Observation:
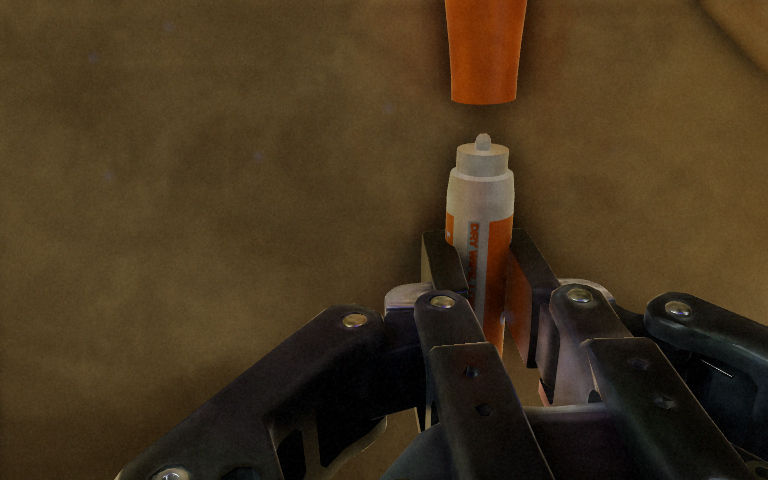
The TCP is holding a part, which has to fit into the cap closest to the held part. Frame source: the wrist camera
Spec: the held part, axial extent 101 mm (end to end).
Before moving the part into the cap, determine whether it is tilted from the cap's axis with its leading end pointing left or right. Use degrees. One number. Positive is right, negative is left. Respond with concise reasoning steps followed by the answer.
Leading end at (483, 133)
30 mm back along its center line: (477, 245)
If it were straight, that would be at (480, 244)
The difference has a component of 3.5 px left
At about 3.82 px/mm, that's 3.5 / 3.82 = 0.9 mm
Its back end leans asin(0.9 / 30) = 2° that way, so its leading end points right
=> 2
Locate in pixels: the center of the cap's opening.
(483, 98)
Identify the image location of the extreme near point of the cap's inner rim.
(483, 104)
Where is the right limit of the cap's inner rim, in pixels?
(512, 97)
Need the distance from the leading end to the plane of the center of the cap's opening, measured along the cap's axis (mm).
8.3 mm
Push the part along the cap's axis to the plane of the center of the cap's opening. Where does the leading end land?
(484, 99)
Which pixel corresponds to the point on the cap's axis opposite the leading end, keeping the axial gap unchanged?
(482, 131)
